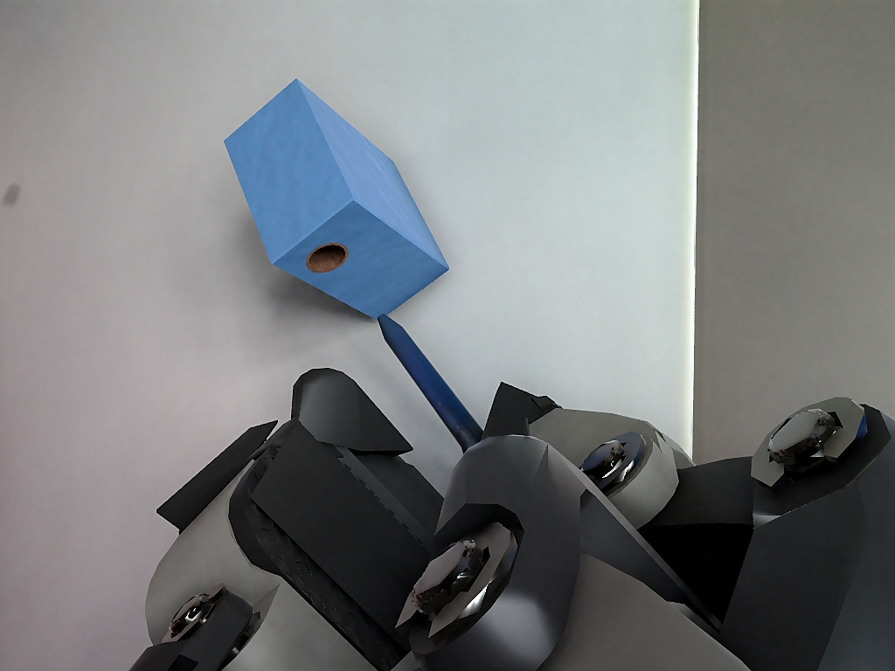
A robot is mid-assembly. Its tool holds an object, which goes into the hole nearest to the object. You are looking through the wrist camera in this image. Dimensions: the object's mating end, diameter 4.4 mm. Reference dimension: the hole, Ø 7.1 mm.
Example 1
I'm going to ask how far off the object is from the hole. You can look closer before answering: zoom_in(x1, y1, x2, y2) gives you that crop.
zoom_in(230, 130, 550, 450)
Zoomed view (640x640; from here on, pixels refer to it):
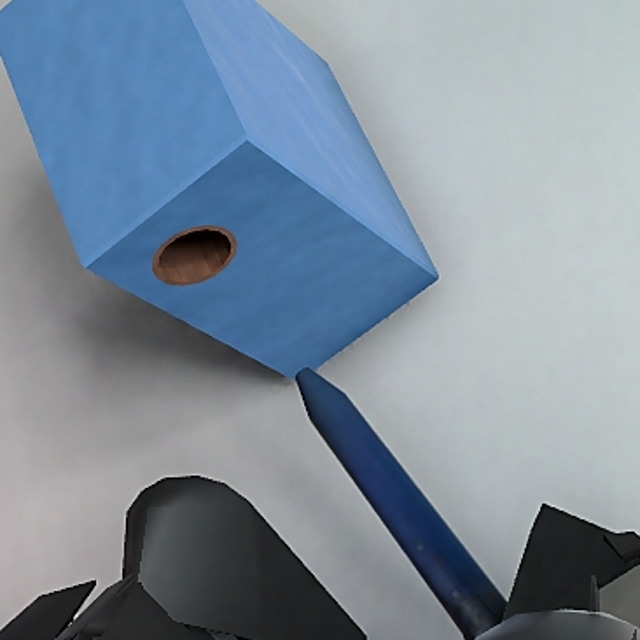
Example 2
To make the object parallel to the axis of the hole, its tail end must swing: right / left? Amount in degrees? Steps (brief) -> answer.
Leading end at [302, 372]
20 mm back along its center line: [435, 551]
If it were straight, that would be at [387, 561]
The difference has a component of 49.2 px right
At about 12.05 px/mm, that's 49.2 / 12.05 = 4.1 mm
Its tail end leans asin(4.1 / 20) = 12° that way, so its leading end points left
=> left, 12 degrees
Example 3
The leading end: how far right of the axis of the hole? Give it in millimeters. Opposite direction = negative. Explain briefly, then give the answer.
Leading end at [302, 372], hole at [194, 256]
Gap along the axis ≈ 16.7 mm
Pushed straight in, it lands at [238, 233]
Its miss has a component of 49.3 px right
Scale that way ≈ 10.83 px/mm
Offset = 49.3 / 10.83 = 4.6 mm
=> 4.6
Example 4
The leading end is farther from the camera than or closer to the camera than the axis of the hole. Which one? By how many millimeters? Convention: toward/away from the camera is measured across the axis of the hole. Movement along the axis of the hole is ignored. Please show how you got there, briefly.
Leading end at [302, 372], hole at [194, 256]
Gap along the axis ≈ 16.7 mm
Pushed straight in, it lands at [238, 233]
Its miss has a component of 2.9 px closer to the camera
Scale that way ≈ 6.61 px/mm
Offset = 2.9 / 6.61 = 0.4 mm
=> closer, 0.4 mm
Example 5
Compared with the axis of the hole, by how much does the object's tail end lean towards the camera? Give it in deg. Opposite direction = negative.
-11
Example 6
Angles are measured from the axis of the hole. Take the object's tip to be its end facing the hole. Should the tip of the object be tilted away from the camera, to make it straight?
Yes
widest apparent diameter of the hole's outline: 77 px
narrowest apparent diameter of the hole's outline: 47 px
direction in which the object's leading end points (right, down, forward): [-0.59, -0.76, 0.29]
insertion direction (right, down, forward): [-0.39, -0.78, 0.48]
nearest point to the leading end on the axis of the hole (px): [255, 396]
